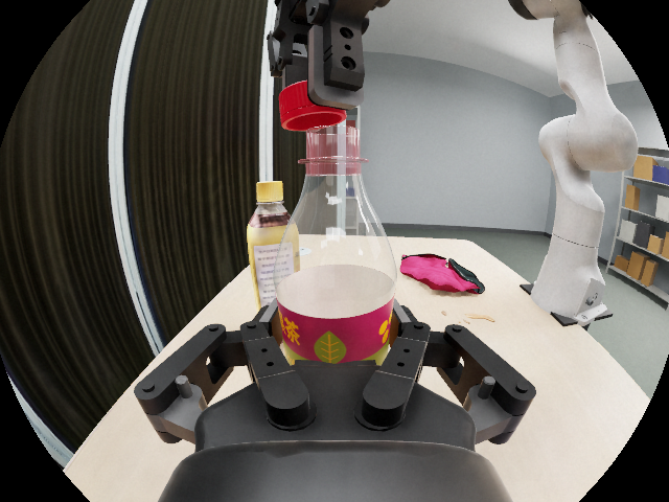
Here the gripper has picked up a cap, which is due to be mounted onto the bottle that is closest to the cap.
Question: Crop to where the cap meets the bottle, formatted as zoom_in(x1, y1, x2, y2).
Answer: zoom_in(250, 60, 400, 210)
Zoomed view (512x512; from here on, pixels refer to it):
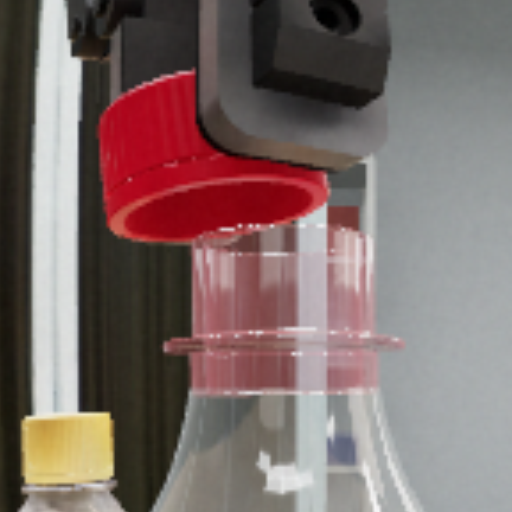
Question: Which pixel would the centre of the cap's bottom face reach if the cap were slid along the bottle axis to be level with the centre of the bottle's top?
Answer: (218, 234)
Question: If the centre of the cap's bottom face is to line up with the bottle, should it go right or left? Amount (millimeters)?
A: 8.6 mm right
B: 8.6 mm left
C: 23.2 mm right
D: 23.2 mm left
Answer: A
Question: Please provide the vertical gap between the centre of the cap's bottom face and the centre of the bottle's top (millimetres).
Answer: 3.2
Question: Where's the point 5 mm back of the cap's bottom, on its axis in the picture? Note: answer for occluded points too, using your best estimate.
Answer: (214, 177)
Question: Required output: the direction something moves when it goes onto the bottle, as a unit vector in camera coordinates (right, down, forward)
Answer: [0.00, 0.95, 0.32]
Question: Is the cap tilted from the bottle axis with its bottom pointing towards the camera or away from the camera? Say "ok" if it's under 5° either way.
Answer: ok
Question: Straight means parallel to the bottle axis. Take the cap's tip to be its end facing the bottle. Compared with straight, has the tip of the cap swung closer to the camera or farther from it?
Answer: closer
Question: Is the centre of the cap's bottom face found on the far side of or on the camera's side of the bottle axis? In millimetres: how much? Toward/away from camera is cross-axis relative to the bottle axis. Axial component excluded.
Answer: Unclear from this view: somewhere between 6.0 mm to the camera's side and 6.0 mm to the far side. A closer look or another angle would help.
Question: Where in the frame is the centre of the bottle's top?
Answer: (282, 239)
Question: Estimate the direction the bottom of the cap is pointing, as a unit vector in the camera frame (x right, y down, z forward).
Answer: [0.13, 0.96, 0.26]
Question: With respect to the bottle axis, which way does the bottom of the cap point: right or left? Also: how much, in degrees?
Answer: 7° right
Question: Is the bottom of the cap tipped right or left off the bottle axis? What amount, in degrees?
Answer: 7° right
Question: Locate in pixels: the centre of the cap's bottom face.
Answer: (218, 211)
